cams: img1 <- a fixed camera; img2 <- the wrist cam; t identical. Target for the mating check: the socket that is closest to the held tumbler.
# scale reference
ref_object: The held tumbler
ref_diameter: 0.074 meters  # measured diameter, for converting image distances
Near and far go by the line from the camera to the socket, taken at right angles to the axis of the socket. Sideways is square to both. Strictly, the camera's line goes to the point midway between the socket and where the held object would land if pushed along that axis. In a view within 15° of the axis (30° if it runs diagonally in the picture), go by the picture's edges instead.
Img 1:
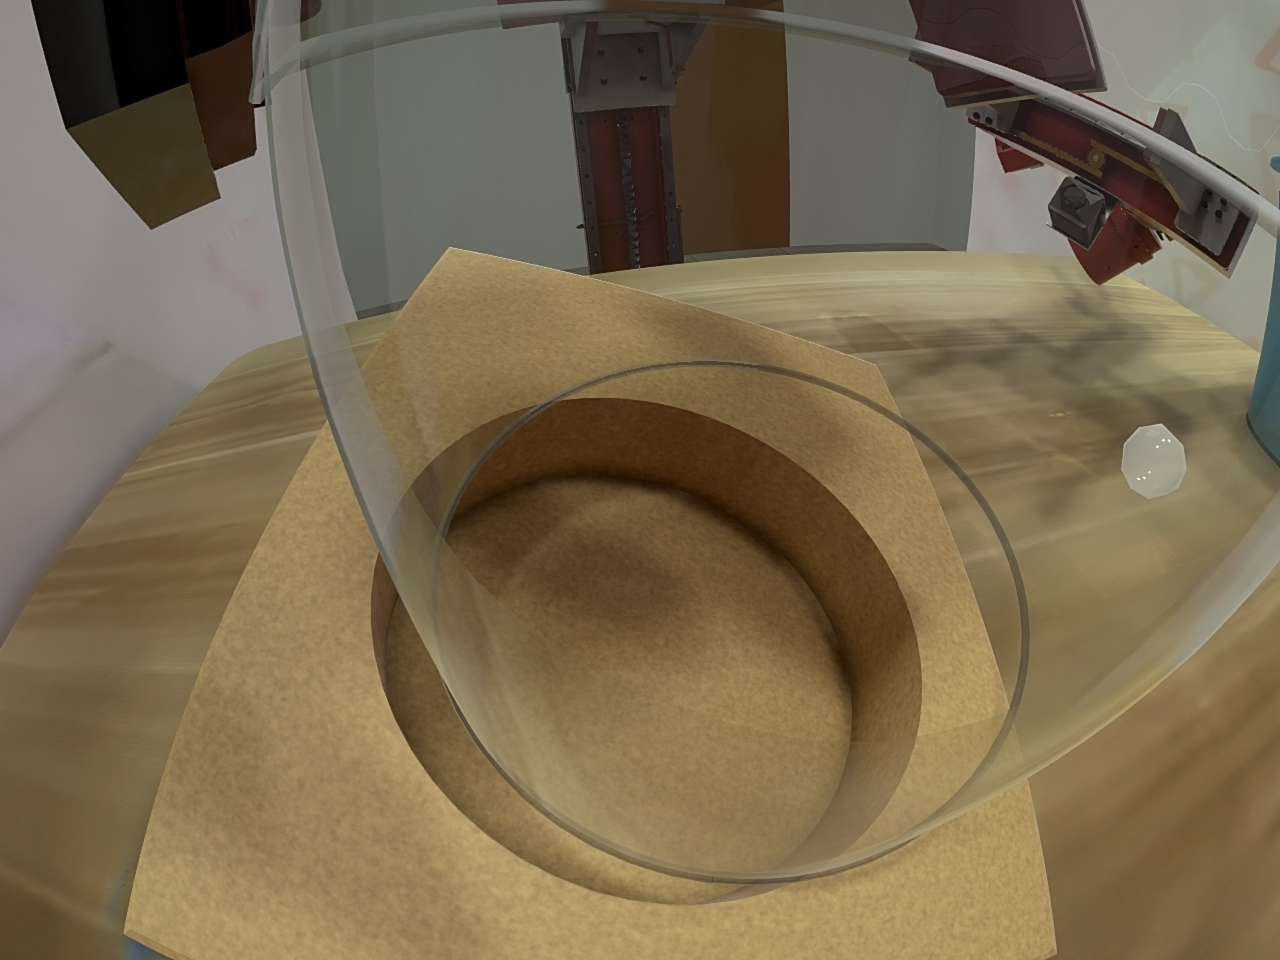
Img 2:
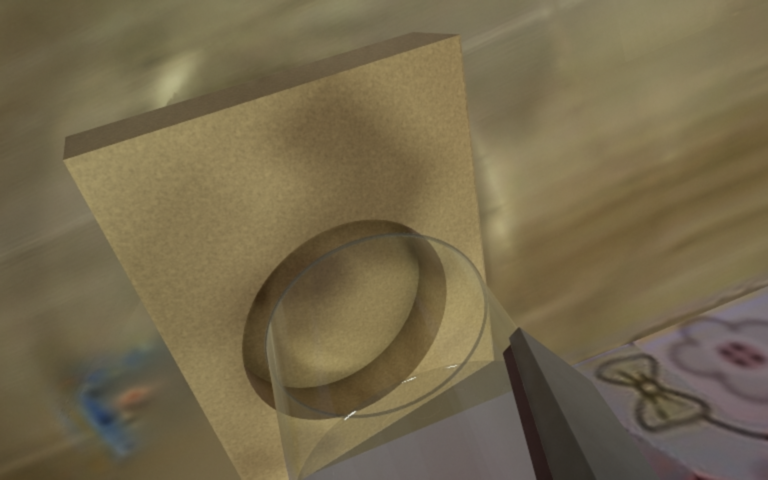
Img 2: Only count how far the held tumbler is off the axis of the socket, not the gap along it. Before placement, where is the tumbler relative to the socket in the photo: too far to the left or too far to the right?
It's too far to the right.
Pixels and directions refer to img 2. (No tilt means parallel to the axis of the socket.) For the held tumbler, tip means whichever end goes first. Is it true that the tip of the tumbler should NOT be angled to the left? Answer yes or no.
no
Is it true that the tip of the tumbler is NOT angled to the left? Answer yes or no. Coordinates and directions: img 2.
yes
